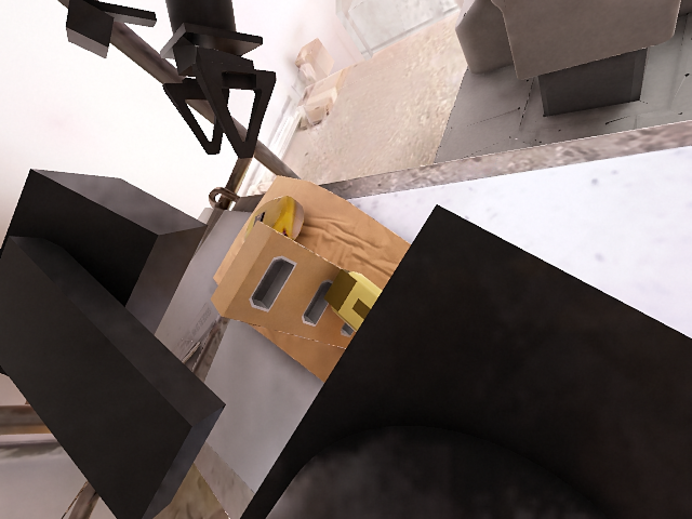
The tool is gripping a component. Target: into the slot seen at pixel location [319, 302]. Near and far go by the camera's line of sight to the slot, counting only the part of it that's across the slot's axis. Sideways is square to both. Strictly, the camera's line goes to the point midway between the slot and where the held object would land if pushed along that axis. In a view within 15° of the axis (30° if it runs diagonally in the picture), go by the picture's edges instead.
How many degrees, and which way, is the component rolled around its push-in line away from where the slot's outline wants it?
7° counterclockwise.

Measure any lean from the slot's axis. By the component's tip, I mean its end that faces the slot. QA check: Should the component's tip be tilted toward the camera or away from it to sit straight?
The tip should be tilted 9° away from the camera.

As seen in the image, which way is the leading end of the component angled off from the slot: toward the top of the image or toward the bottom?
top

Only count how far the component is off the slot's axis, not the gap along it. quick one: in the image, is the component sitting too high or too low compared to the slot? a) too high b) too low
a
